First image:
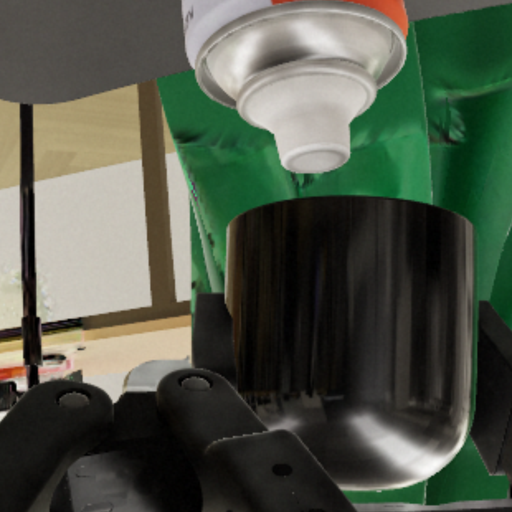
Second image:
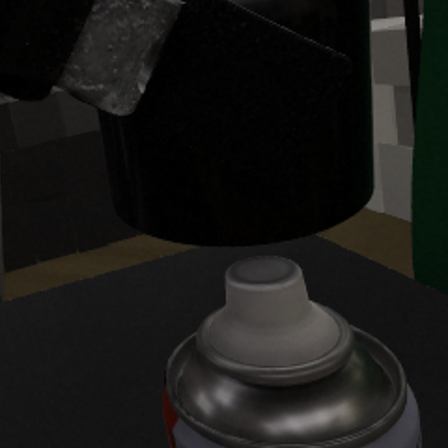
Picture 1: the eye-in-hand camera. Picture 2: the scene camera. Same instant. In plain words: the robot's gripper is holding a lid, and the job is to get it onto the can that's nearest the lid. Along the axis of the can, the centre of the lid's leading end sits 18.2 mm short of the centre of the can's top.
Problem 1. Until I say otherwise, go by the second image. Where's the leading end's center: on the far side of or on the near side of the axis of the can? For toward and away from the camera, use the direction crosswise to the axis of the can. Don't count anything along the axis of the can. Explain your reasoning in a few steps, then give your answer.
The second image: leading end at (233, 183), can at (261, 269)
The first image: leading end at (352, 235), can at (316, 162)
Let g be the gap along the axis, d the offset away from the second image's camera, and s the offset to the right in the second image
s ≈ -3.1 mm
In the second image it looks 18.5 mm out along the axis: 0.91 g + 0.42 d + 0.01 s = 18.5
In the first image it looks 5.5 mm across the axis (right is positive): 0.95 d - 0.31 s = 5.5
Solving: g = 18.2 mm, d = 4.8 mm
Answer: far side

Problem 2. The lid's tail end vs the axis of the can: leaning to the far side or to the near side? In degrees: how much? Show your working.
If it were straight, the lid would be seen about 73° from end-on
It's seen about 65° from end-on
Its tail end leans 73 - 65 = 8° to the near side, so its leading end points to the far side
Answer: near side, 8°

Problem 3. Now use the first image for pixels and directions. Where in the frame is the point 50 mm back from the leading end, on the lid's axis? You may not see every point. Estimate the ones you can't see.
(344, 474)

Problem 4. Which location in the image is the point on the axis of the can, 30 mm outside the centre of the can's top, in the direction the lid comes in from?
(333, 294)

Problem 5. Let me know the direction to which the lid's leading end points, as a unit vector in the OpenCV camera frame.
[0.07, -0.98, 0.20]

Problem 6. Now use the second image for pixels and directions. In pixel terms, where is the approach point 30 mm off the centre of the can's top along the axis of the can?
(242, 133)

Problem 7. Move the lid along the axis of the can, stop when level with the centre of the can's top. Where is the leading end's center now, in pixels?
(245, 261)

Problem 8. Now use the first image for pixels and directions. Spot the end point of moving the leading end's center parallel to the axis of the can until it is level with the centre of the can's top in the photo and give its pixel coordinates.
(340, 156)
